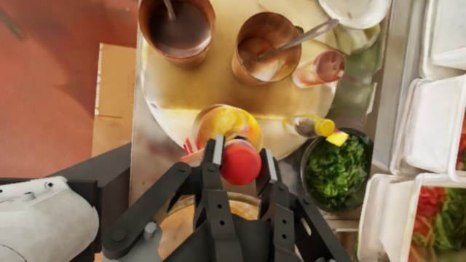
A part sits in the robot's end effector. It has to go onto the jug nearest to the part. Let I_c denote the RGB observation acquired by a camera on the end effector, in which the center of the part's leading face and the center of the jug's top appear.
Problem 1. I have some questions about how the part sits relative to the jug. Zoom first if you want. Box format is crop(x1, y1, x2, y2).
crop(170, 90, 270, 190)
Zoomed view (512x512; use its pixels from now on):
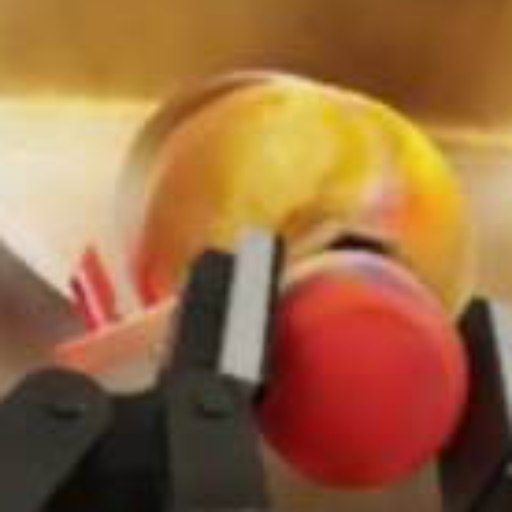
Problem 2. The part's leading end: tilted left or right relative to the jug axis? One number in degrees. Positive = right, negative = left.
2
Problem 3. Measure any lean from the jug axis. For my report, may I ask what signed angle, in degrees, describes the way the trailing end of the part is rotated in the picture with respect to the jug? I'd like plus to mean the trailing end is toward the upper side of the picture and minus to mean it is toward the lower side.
-7°
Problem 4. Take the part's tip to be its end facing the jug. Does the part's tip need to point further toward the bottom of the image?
Yes
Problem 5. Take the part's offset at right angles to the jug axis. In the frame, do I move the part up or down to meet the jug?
up
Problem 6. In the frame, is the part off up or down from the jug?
down
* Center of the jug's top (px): [356, 297]
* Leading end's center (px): [342, 346]
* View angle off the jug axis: 15°
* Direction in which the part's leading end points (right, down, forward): [-0.13, -0.20, 0.97]
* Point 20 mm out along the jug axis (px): [377, 314]
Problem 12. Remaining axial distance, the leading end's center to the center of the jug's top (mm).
Unclear when looking along the axis: about 32 to 55 mm. A look from the side would help.
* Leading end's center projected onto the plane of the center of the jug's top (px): [311, 311]
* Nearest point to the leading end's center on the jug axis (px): [396, 329]
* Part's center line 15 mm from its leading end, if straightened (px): [359, 365]
